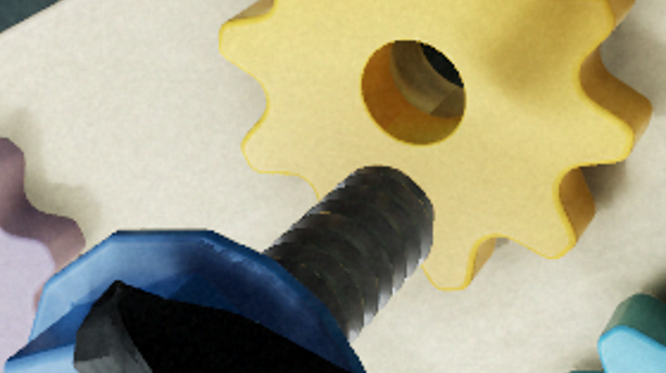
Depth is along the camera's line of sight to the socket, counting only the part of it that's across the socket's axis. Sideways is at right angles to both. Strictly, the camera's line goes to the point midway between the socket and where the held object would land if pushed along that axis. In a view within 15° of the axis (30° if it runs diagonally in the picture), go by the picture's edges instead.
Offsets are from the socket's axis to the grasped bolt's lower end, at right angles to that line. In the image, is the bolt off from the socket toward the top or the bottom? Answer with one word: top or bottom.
bottom
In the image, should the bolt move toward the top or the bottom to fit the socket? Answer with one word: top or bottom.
top
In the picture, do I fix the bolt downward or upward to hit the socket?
Fix it upward in the picture.
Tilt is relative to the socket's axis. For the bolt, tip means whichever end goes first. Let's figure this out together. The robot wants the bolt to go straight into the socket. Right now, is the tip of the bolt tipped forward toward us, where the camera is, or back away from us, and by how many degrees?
Back away from us, 3.3 degrees.
